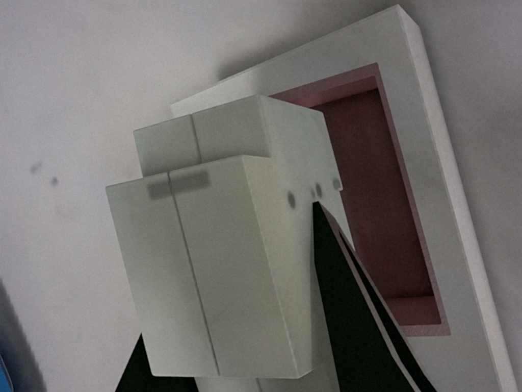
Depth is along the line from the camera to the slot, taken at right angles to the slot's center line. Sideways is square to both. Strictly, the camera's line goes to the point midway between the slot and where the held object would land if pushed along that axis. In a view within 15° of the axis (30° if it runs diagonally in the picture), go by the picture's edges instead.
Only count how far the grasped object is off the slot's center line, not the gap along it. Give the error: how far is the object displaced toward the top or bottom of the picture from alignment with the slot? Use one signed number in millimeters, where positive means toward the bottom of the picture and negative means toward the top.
+1 mm
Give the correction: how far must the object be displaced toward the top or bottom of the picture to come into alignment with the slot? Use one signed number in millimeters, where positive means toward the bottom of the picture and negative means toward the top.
-1 mm
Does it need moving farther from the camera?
No.
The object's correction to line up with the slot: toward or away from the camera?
Toward
